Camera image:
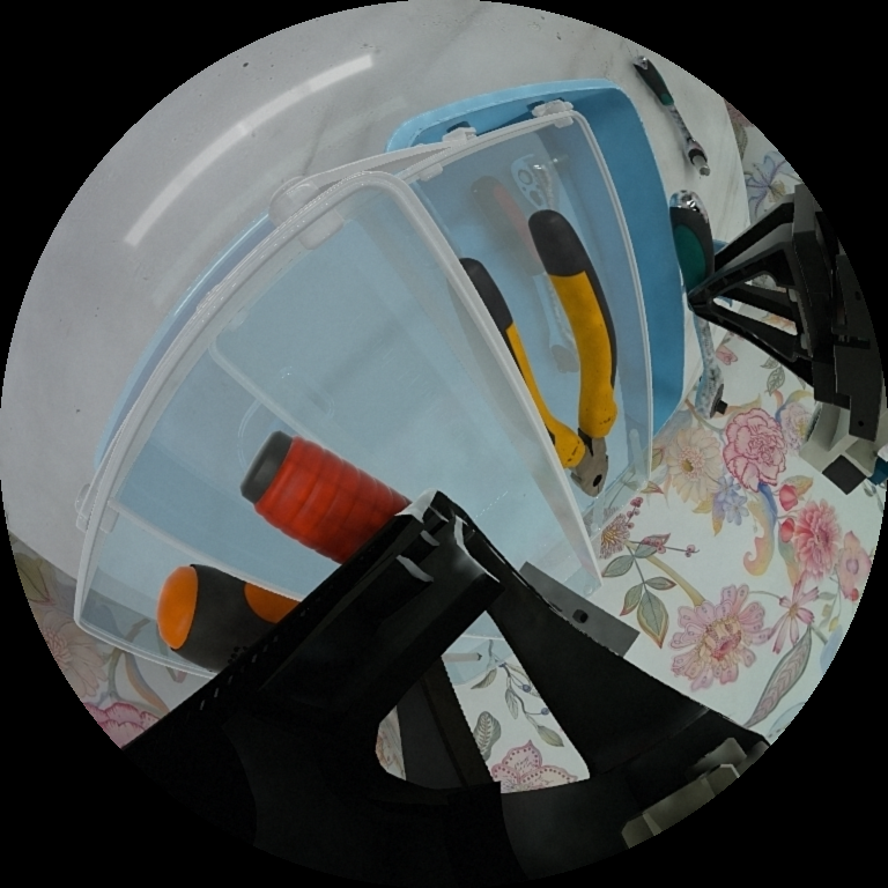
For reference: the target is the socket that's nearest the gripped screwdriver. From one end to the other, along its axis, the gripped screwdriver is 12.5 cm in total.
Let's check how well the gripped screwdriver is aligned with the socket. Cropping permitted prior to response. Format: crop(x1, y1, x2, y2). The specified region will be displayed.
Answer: crop(510, 570, 630, 690)
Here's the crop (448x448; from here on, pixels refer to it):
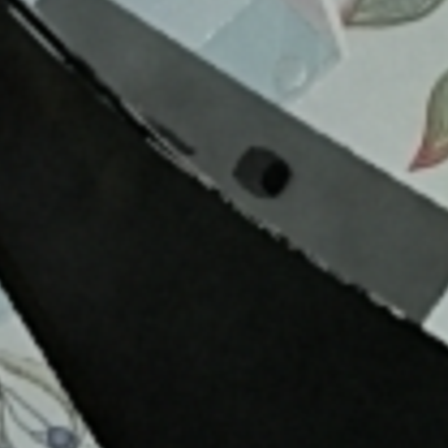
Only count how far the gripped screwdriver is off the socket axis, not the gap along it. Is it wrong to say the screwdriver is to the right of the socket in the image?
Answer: Yes
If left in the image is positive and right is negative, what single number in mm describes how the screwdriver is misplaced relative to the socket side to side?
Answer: +8.0 mm
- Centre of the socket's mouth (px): (262, 173)
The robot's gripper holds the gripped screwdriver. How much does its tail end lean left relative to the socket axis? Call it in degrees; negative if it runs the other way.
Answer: 9
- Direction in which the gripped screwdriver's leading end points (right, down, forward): [0.65, 0.54, 0.53]
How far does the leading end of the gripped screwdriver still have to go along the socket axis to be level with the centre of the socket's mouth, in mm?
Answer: Unclear from nearly end-on: probably 0 to 12 mm. A side view would settle it.
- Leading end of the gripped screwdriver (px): (184, 144)
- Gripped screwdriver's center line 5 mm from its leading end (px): (168, 139)
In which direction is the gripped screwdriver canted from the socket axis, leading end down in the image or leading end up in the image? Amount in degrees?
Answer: 5 degrees down
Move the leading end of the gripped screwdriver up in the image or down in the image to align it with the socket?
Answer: Down
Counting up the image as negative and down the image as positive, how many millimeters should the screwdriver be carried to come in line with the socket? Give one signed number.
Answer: +4.9 mm
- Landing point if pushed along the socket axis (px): (192, 147)
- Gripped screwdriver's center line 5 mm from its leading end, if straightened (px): (175, 141)
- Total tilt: 10 degrees
